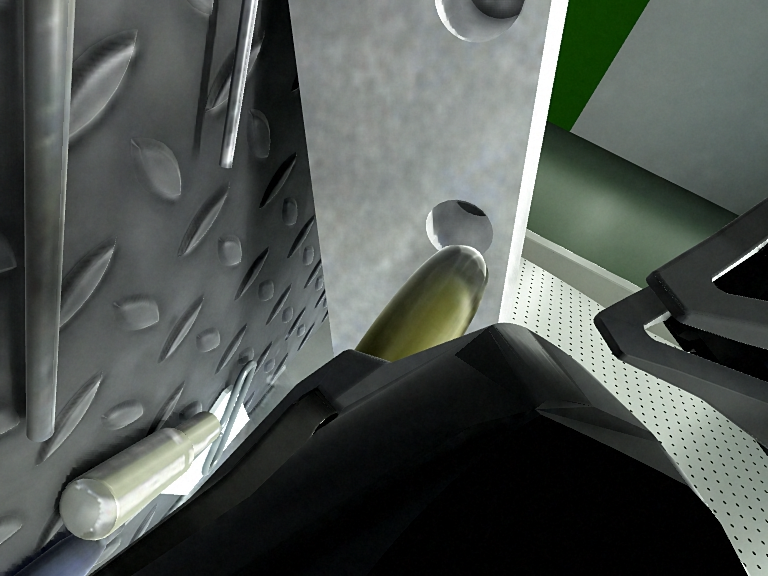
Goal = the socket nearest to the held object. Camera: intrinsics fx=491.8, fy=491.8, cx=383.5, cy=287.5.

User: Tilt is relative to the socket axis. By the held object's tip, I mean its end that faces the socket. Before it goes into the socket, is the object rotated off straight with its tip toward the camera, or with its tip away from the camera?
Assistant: It's rotated with its tip toward the camera.
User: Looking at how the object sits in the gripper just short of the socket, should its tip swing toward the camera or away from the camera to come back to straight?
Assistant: Its tip should swing 6° away from the camera.
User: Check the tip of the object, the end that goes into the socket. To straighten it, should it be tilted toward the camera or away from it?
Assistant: Away from it
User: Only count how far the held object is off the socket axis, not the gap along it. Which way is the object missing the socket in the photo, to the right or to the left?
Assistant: It's missing it to the right.
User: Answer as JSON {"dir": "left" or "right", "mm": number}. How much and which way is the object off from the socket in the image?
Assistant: {"dir": "right", "mm": 5.8}
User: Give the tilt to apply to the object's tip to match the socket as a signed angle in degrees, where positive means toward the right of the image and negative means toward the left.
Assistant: -7°
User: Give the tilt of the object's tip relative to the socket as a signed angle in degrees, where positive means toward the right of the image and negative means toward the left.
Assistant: +7°
